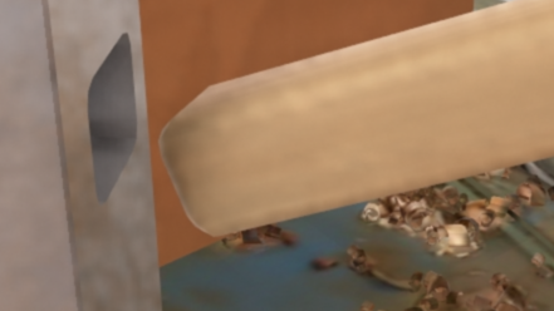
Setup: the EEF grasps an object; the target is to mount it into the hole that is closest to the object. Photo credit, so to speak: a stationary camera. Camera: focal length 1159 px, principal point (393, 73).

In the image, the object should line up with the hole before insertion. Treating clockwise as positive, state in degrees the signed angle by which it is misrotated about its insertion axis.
+8°
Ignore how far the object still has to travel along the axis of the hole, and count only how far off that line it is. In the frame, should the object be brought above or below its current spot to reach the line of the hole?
Above
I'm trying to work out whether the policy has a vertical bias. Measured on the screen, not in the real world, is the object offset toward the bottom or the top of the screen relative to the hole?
Bottom
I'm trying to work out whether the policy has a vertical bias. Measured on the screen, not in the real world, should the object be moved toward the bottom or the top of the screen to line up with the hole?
Top
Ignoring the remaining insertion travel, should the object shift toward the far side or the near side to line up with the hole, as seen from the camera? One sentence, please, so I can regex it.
It should shift toward the near side.
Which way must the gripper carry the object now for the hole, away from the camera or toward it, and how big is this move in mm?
Toward the camera, 9 mm.
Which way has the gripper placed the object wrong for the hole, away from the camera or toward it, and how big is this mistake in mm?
Away from the camera, 9 mm.
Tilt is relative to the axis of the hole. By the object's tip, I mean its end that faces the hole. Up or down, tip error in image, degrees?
Down 16°
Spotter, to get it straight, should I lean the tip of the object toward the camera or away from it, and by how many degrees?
Toward the camera, 19°
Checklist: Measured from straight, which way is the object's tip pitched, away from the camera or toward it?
The tip is pitched 19° away from the camera.
